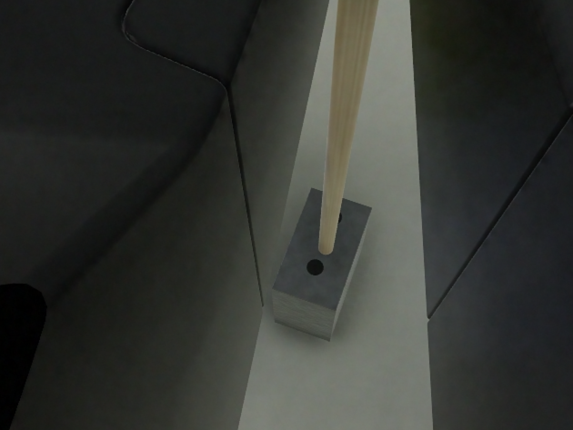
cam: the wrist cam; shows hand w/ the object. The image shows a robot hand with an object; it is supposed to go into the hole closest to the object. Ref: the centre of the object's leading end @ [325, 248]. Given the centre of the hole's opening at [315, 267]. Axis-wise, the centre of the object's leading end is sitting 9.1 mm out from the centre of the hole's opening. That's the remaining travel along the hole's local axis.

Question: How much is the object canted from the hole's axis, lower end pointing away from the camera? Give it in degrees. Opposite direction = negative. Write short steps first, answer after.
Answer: If it were straight, the object would be seen about 20° from end-on
It's seen about 15° from end-on
Its upper end leans 20 - 15 = 5° nearer to the camera, so its lower end points further from the camera
=> 5

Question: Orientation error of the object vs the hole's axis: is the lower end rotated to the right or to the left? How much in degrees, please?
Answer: 0°

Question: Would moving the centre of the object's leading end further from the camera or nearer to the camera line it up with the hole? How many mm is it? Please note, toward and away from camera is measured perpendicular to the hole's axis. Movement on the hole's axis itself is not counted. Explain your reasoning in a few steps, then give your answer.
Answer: Lower end at [325, 248], hole at [315, 267]
Gap along the axis ≈ 9.1 mm
Pushed straight in, it lands at [324, 257]
Its miss has a component of 11.1 px further from the camera
Scale that way ≈ 2.72 px/mm
Offset = 11.1 / 2.72 = 4.1 mm
=> nearer, 4.1 mm
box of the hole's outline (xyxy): [306, 259, 323, 275]
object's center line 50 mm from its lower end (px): [331, 201]
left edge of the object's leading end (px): [318, 247]
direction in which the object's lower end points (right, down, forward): [-0.03, 0.30, 0.95]
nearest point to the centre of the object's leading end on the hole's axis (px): [315, 258]
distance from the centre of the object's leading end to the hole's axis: 5.0 mm
